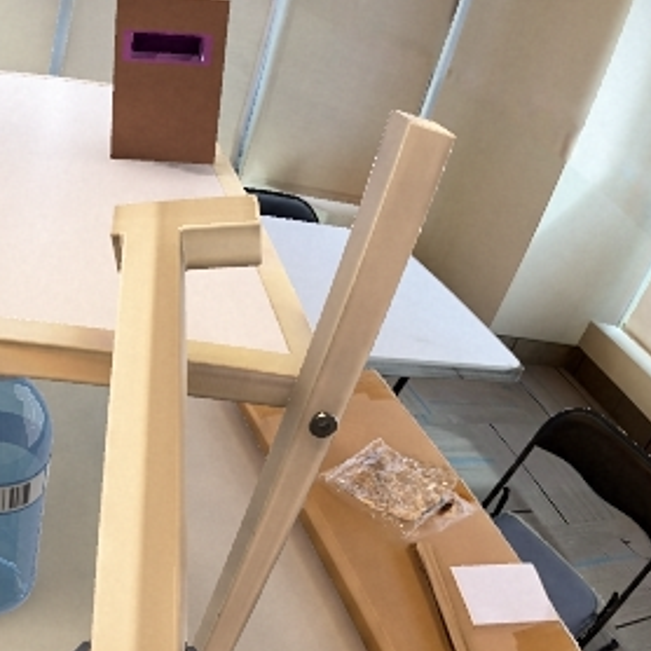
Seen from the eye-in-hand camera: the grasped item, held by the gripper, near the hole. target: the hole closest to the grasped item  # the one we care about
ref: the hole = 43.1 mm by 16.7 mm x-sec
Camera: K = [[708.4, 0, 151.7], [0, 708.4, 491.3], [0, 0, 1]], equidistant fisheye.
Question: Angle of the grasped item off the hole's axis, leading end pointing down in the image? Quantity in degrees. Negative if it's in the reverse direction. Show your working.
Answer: Leading end at (187, 218)
50 mm back along its center line: (188, 331)
If it were straight, that would be at (196, 294)
The difference has a component of 38.8 px down in the image
At about 3.52 px/mm, that's 38.8 / 3.52 = 11.0 mm
Its rear end leans asin(11.0 / 50) = 13° that way, so its leading end points up in the image
So: -13
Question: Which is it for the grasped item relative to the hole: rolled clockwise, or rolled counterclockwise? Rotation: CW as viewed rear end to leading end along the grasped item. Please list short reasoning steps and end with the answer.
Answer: Across its leading end, its midline runs from (117, 224) to (257, 214)
Matched to the hole, that would run from (116, 214) to (256, 224)
So it's rolled about 10° counterclockwise
So: Counterclockwise
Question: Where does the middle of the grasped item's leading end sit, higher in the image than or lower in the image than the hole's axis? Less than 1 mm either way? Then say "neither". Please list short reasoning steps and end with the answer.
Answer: Leading end at (187, 218), hole at (167, 47)
Gap along the axis ≈ 241.7 mm
Pushed straight in, it lands at (168, 78)
Its miss has a component of 30.7 px down in the image
Scale that way ≈ 1.56 px/mm
Offset = 30.7 / 1.56 = 19.7 mm
So: Lower
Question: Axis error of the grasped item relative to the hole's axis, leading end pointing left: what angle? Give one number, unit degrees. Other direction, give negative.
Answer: -2
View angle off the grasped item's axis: 34°
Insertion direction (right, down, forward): [0.00, -0.69, 0.72]
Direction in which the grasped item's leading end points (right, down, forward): [0.02, -0.83, 0.55]
